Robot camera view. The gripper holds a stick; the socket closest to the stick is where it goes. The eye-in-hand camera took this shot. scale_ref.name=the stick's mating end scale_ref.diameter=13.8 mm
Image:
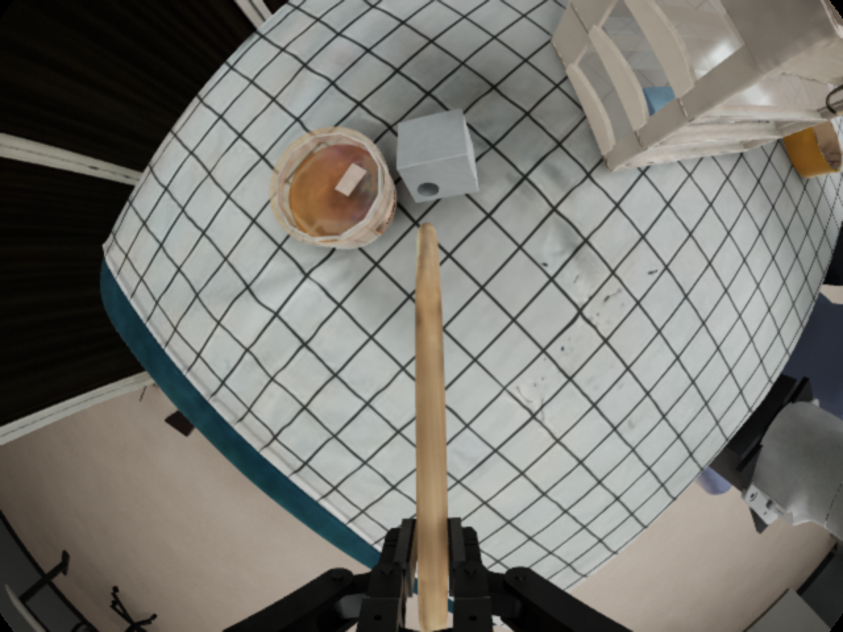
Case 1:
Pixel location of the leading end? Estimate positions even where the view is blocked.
(426, 225)
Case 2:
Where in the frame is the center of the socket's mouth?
(428, 189)
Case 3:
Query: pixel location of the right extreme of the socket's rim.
(439, 189)
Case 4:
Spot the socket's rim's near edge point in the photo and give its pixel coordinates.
(428, 182)
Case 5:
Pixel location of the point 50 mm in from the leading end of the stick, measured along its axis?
(428, 299)
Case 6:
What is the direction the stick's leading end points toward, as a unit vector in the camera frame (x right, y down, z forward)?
[-0.01, -0.94, 0.35]
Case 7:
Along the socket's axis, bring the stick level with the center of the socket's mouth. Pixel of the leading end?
(425, 188)
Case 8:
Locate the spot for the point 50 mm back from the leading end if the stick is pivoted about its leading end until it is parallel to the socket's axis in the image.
(428, 300)
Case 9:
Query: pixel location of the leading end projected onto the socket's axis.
(429, 225)
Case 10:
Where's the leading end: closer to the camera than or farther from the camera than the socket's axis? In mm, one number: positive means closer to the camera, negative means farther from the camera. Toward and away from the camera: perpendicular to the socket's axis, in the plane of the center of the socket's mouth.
1
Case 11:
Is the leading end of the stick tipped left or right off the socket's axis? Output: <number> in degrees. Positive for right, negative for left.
-0.1
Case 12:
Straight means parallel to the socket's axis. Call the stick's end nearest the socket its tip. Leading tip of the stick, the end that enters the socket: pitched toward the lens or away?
Away
